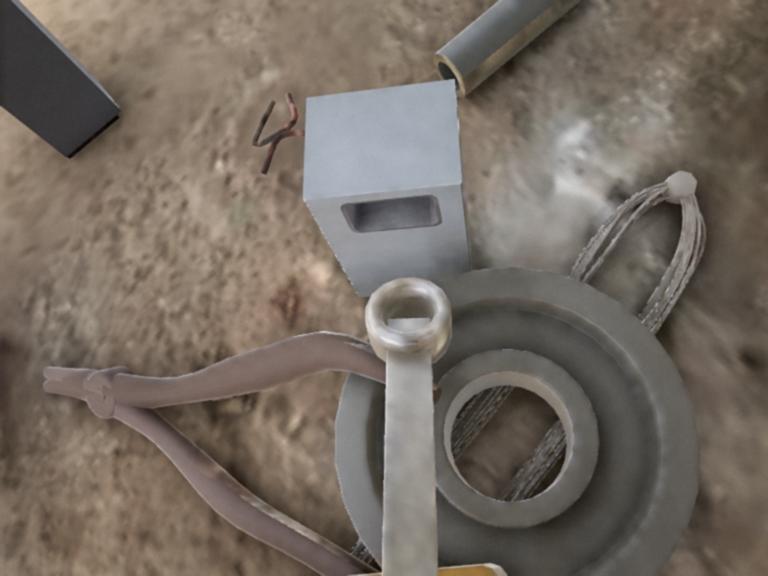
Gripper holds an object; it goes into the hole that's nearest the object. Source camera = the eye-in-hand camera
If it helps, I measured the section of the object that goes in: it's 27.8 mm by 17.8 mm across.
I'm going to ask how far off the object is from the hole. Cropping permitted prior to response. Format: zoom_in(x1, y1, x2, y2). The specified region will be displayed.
zoom_in(170, 146, 600, 576)
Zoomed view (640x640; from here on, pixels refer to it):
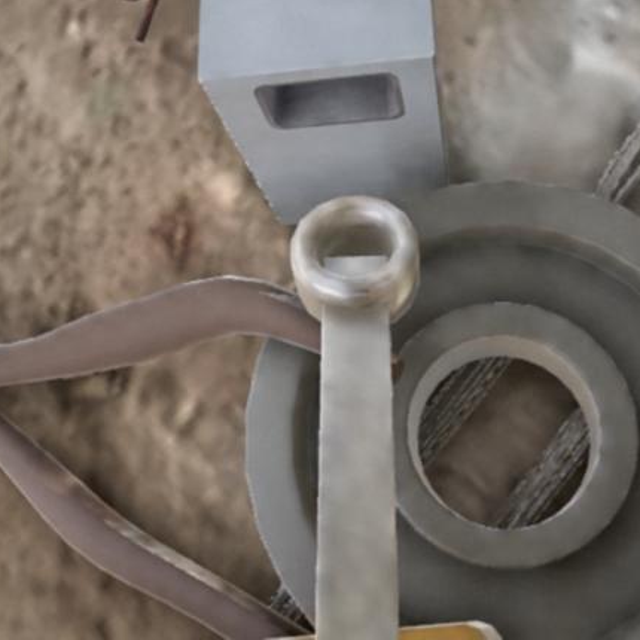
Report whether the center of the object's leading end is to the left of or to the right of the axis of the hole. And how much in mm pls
right, 5 mm
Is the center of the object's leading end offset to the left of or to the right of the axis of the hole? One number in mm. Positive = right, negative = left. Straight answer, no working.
5
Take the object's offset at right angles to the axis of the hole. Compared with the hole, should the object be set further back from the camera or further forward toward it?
Further forward
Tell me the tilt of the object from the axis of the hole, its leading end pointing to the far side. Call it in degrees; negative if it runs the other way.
17
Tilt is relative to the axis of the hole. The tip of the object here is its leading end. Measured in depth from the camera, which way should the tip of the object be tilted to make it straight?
Toward the camera
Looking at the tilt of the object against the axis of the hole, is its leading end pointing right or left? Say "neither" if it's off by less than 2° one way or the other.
neither
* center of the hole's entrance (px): [331, 102]
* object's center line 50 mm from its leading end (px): [359, 411]
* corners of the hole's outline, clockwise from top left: [257, 87], [391, 74], [399, 116], [276, 128]
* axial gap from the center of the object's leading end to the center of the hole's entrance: 24 mm
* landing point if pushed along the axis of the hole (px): [351, 119]
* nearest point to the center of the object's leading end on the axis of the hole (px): [333, 200]
